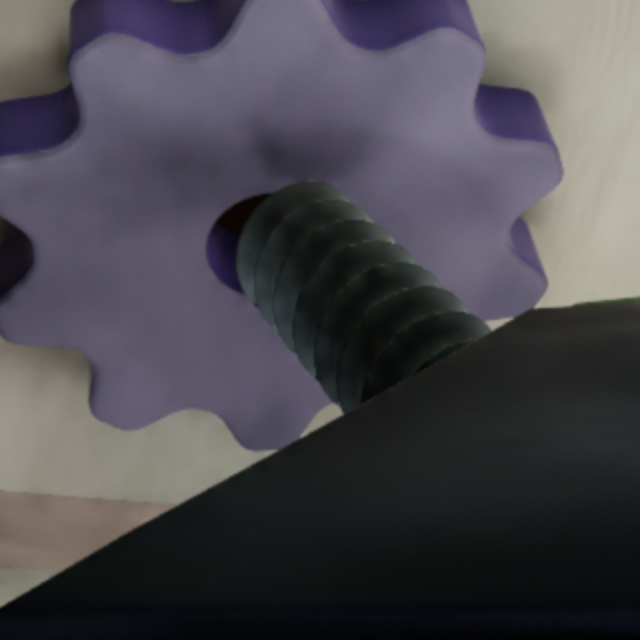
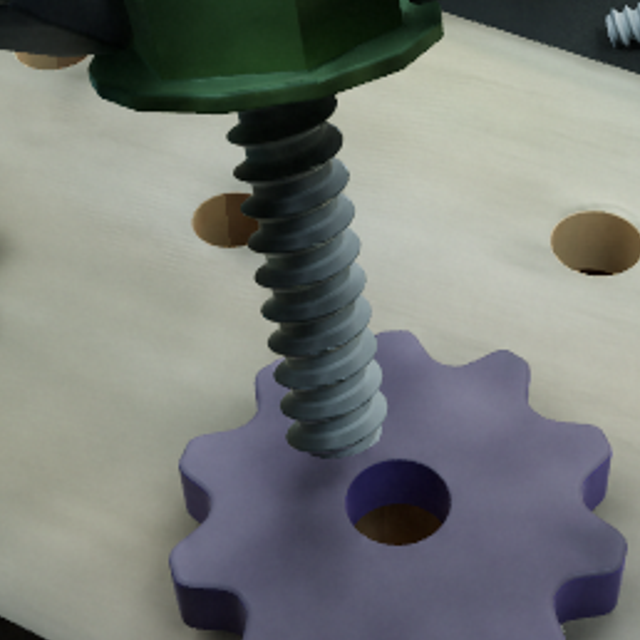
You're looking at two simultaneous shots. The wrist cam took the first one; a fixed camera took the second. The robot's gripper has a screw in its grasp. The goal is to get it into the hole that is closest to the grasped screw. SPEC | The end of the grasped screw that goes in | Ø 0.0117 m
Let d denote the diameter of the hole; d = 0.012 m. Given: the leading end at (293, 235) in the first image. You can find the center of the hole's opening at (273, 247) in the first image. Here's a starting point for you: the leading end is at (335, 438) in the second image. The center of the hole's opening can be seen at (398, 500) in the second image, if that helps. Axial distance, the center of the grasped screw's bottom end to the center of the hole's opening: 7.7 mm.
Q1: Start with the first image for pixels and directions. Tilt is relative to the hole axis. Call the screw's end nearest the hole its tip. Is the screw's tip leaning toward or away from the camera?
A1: It's leaning away from the camera.
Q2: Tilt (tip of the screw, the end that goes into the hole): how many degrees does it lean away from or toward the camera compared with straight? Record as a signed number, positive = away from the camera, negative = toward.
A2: 11°
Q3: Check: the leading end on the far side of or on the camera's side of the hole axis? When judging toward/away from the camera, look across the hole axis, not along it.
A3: camera's side
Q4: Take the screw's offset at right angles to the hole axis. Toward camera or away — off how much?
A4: 7 mm toward the camera.
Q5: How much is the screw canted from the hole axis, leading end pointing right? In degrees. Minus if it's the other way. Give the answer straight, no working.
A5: -18
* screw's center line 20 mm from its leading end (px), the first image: (399, 346)
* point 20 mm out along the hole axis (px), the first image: (295, 405)
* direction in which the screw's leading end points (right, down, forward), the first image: [-0.41, -0.37, 0.84]
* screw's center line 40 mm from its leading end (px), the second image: (274, 104)
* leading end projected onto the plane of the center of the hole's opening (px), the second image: (337, 480)
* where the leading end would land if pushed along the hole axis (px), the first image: (285, 179)
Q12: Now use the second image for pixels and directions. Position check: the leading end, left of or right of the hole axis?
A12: left
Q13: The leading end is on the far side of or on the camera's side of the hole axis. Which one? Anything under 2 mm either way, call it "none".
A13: far side
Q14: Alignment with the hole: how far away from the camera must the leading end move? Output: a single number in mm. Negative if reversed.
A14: -3
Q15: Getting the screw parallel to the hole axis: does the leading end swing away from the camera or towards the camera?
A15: away
